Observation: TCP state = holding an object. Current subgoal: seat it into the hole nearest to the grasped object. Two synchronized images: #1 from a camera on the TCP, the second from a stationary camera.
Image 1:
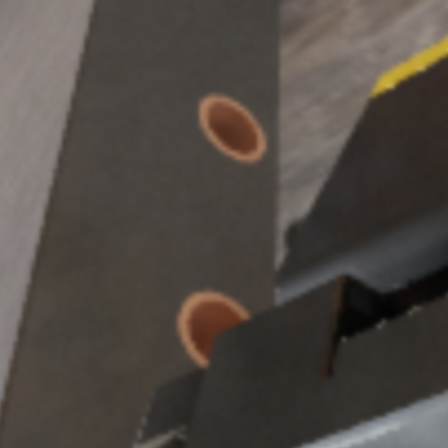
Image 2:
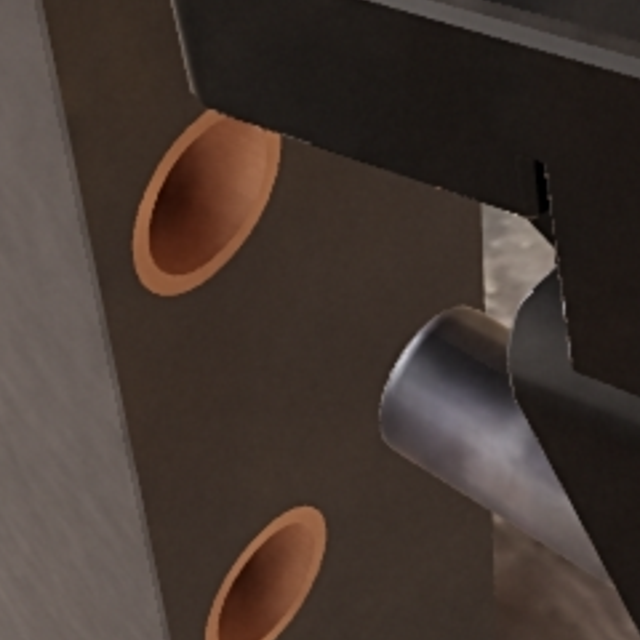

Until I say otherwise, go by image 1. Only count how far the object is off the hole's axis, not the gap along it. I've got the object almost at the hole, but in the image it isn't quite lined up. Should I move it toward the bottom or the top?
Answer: bottom

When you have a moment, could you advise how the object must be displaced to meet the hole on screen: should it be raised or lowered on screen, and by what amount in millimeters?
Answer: Lowered, 3.4 mm

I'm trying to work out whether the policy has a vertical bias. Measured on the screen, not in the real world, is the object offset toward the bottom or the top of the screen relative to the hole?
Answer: Top

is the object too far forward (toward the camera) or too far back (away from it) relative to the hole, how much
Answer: too far back, 5.2 mm
